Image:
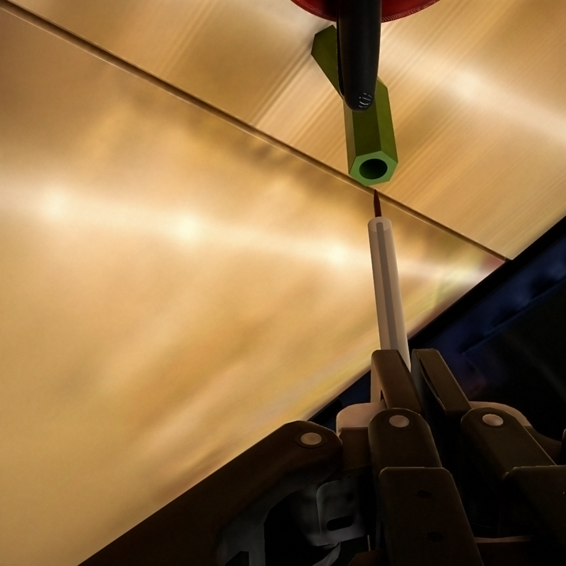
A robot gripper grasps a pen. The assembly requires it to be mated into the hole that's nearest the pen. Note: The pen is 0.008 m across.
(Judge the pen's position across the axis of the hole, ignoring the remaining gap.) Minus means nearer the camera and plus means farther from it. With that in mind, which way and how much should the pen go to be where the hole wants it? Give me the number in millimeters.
+3.4 mm
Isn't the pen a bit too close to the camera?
Yes
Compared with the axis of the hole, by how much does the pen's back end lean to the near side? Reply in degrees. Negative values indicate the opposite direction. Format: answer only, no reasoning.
-1
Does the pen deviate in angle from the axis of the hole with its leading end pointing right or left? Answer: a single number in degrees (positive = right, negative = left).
0
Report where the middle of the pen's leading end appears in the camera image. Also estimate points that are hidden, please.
(375, 190)
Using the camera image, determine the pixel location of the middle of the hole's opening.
(373, 169)
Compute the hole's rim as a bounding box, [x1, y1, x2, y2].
[359, 158, 387, 179]
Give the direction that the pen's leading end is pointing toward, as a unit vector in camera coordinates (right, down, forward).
[0.00, -0.82, 0.58]
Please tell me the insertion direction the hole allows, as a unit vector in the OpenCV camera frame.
[0.01, -0.81, 0.59]
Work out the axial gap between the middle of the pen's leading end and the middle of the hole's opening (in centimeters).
1.41 cm
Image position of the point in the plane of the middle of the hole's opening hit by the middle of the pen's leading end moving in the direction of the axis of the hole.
(372, 162)
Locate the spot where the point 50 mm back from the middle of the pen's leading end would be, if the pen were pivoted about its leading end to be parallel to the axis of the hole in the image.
(388, 307)
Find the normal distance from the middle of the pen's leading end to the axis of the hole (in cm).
0.34 cm
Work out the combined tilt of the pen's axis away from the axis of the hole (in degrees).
1°
